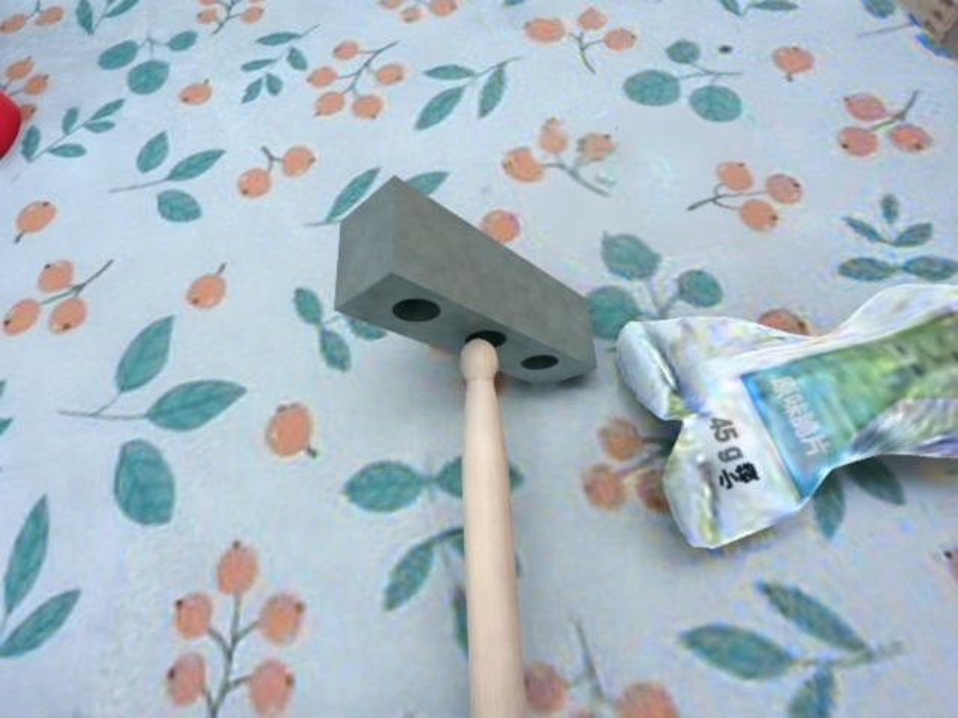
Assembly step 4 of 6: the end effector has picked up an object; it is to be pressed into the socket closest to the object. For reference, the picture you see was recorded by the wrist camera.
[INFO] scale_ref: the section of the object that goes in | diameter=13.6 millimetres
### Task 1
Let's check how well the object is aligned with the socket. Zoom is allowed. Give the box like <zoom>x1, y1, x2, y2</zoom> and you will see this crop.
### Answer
<zoom>350, 250, 580, 480</zoom>
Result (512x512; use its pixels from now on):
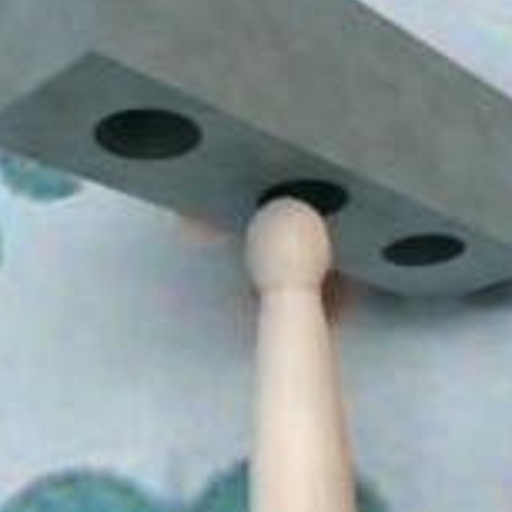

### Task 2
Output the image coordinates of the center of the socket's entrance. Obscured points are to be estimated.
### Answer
(303, 200)

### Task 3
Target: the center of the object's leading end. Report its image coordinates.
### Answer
(284, 200)

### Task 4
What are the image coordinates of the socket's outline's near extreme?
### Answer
(302, 179)

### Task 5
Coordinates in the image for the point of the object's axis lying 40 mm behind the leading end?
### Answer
(299, 444)

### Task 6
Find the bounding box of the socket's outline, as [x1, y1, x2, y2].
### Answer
[256, 179, 349, 220]

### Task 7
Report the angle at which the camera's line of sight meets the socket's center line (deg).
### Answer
64.5°

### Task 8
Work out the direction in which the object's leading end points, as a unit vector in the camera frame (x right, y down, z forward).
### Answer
[-0.05, -0.95, 0.30]

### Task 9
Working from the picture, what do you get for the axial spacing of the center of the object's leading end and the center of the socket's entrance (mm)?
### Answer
2.8 mm

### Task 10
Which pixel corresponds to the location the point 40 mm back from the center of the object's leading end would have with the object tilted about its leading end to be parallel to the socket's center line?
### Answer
(298, 440)

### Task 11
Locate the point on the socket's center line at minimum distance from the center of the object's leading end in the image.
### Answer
(303, 215)

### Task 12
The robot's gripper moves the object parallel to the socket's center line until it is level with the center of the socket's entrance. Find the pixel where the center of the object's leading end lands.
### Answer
(284, 185)

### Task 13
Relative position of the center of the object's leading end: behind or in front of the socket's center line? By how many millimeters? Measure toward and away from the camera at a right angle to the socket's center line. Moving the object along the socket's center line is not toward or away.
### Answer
in front, 6.3 mm

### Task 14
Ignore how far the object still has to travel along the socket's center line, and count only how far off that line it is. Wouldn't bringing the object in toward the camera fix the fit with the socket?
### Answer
No

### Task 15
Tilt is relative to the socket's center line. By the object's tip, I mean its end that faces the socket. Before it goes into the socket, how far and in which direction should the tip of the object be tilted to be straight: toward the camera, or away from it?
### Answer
5.5° away from the camera

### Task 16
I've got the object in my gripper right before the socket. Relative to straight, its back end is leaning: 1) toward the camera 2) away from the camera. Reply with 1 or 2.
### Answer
2
